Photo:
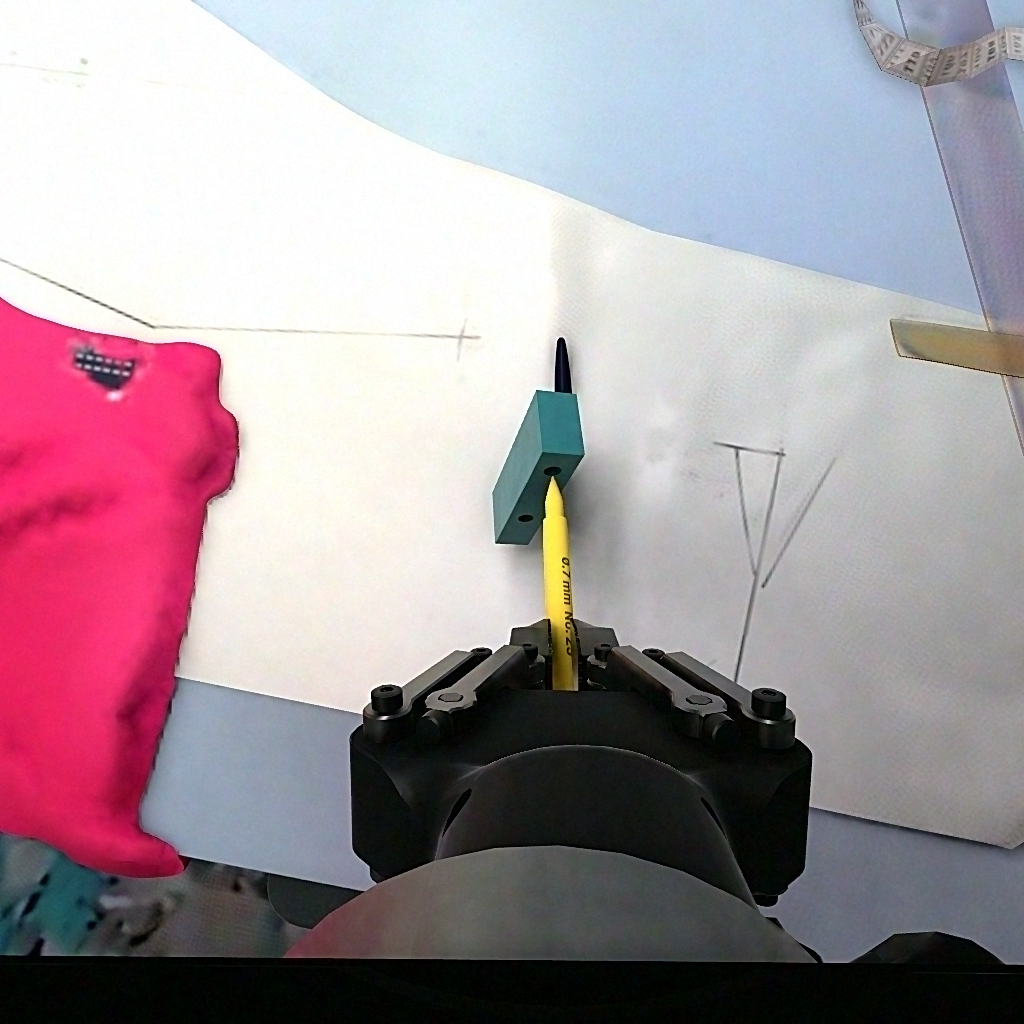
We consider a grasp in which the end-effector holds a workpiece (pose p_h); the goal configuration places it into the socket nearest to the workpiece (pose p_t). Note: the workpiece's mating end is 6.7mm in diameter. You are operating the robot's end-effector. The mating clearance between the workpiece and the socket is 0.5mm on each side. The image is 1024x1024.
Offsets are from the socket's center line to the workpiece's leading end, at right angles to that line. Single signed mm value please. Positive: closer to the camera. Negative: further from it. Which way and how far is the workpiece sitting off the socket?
-1.6

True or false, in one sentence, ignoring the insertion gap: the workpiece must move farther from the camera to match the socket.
False, it must not move farther from the camera.

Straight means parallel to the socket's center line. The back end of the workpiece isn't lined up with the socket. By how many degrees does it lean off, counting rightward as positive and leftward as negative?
-3°

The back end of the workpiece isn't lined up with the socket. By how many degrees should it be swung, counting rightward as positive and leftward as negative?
+3°
